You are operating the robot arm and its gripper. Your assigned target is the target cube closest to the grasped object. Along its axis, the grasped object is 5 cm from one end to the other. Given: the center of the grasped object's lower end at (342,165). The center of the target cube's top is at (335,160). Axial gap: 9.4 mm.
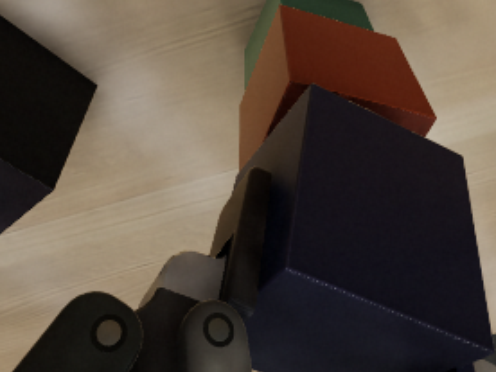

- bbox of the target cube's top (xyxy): [236, 79, 439, 226]
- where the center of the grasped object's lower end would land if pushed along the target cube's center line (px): (337,143)
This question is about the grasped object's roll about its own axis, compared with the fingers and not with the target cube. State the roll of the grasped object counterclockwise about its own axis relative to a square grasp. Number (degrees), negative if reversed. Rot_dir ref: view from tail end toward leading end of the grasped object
-2
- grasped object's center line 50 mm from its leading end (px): (329,350)
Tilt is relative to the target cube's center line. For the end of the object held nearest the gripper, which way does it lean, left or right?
left
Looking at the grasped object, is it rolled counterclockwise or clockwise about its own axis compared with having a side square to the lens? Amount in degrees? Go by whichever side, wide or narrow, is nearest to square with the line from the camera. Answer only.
clockwise, 29°
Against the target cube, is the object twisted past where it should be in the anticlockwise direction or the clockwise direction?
clockwise
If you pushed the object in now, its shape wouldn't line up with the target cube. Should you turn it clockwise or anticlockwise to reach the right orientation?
Turn it anticlockwise.
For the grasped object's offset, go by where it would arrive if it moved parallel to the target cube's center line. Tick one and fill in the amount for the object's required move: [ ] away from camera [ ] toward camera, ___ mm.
Away from camera, 6.6 mm
